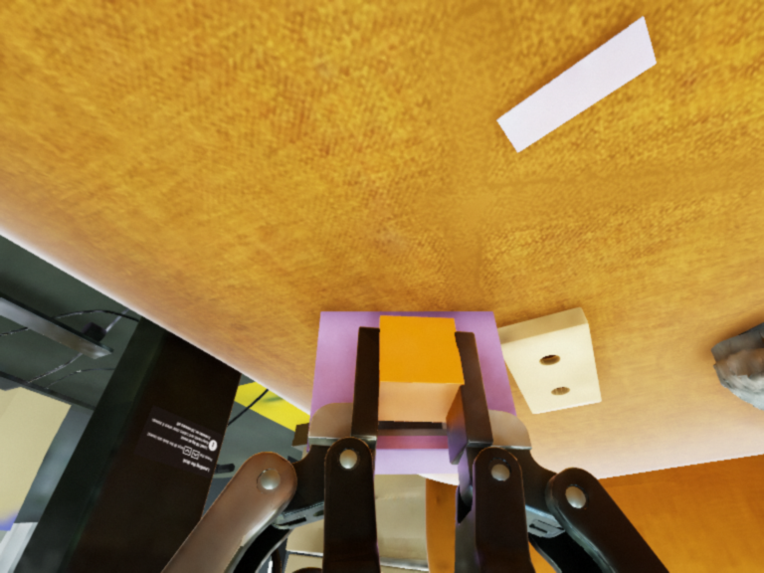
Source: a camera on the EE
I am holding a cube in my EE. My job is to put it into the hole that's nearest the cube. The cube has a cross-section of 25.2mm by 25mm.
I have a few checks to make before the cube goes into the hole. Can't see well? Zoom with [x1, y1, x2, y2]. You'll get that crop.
[340, 330, 490, 480]
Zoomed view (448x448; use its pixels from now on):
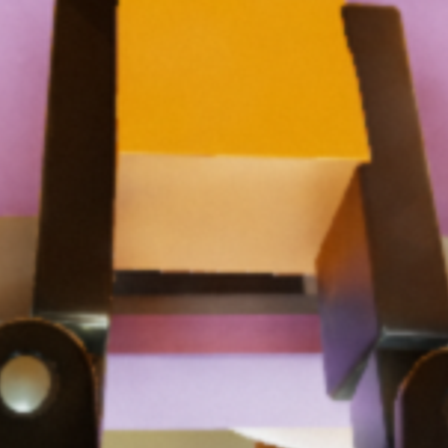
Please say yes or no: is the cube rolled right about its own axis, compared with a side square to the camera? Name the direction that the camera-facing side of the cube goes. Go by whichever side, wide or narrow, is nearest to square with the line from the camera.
yes
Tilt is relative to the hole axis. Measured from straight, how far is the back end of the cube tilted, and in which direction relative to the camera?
6°, away from the camera
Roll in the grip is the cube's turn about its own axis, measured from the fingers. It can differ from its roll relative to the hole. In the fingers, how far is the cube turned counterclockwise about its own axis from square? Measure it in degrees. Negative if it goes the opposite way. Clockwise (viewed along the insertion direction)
+1
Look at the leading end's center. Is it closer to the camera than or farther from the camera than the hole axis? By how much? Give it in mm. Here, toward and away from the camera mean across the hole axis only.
closer, 4.1 mm
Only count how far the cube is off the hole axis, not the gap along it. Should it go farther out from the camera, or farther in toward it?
Farther out from the camera, 4.1 mm.
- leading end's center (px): (211, 173)
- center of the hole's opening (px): (206, 186)
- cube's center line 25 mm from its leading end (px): (236, 52)
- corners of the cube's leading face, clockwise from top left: (108, 81), (303, 88), (326, 276), (106, 270)
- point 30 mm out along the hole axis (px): (225, 75)
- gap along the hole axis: 13.3 mm
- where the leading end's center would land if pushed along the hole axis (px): (203, 217)
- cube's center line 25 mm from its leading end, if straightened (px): (228, 71)
